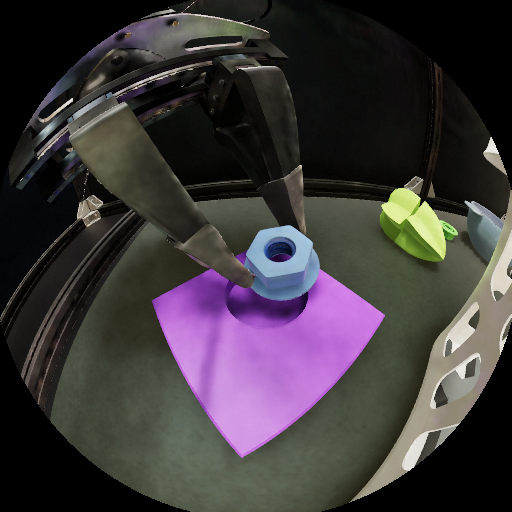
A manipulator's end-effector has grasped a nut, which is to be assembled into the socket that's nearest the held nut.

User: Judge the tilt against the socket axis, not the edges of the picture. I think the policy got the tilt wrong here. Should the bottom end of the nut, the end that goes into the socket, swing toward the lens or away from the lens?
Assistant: toward
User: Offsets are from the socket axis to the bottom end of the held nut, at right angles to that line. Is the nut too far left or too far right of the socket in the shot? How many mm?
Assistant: Right, 6.7 mm
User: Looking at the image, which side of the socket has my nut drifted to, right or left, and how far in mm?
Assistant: Right, 6.7 mm
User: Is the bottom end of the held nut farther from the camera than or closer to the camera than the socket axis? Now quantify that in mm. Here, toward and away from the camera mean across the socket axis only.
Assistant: Farther, 6.9 mm
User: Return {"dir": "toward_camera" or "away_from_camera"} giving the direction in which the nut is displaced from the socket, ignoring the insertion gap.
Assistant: {"dir": "away_from_camera"}
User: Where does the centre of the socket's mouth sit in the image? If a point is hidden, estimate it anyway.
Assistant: (266, 290)
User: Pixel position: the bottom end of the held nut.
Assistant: (281, 265)
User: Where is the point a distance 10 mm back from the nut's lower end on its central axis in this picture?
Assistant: (280, 252)
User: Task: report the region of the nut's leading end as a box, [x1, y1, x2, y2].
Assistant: [244, 237, 319, 301]
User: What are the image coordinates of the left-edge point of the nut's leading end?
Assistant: (244, 267)
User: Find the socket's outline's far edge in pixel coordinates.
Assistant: (267, 262)
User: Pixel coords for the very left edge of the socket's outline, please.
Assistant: (225, 289)
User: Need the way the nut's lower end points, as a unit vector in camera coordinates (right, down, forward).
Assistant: [0.17, 0.59, 0.79]
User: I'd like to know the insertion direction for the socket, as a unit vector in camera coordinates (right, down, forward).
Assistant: [0.06, 0.76, 0.65]
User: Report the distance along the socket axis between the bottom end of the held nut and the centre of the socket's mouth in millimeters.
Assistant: 9.2 mm
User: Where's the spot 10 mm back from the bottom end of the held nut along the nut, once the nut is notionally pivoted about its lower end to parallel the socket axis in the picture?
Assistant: (282, 248)
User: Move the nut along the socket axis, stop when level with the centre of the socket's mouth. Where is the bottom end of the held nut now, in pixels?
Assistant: (280, 279)
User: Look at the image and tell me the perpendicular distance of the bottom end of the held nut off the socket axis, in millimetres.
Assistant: 9.6 mm
